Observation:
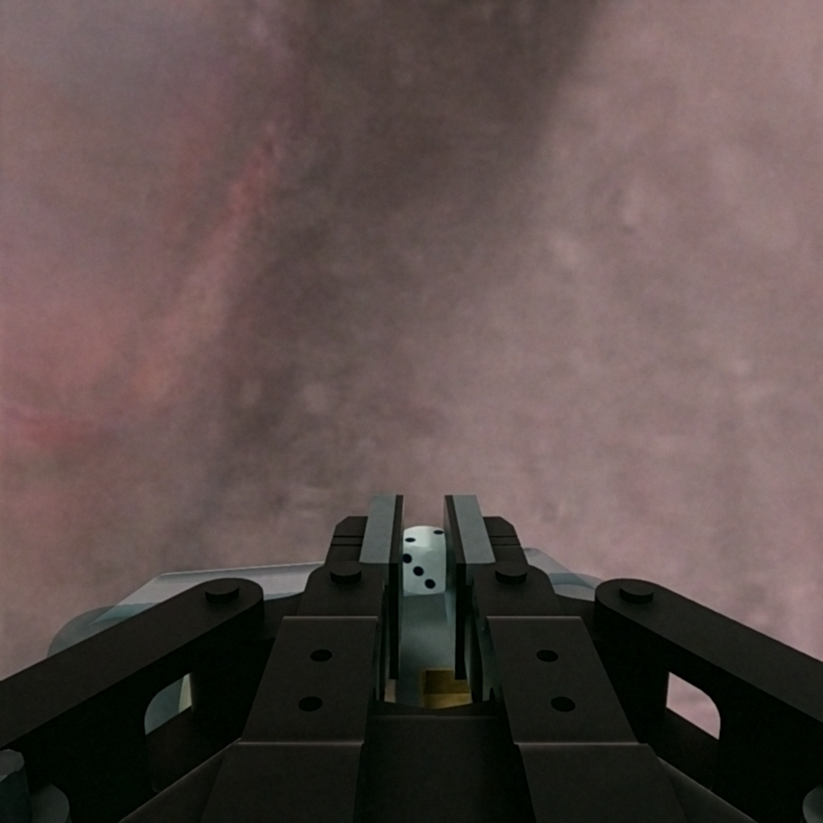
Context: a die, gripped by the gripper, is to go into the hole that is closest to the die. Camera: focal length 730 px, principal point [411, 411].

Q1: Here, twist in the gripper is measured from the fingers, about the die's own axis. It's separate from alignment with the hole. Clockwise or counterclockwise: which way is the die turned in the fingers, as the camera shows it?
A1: clockwise
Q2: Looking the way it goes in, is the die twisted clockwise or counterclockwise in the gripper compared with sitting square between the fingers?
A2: It's twisted clockwise in the gripper.
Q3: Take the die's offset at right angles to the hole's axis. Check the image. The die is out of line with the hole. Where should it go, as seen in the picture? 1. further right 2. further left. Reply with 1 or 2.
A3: 1
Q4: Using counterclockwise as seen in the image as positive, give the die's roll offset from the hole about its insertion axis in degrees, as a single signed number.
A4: -16
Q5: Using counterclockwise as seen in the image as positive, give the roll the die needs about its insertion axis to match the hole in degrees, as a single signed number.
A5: 16
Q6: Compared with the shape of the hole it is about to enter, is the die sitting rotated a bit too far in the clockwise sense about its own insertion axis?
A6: Yes
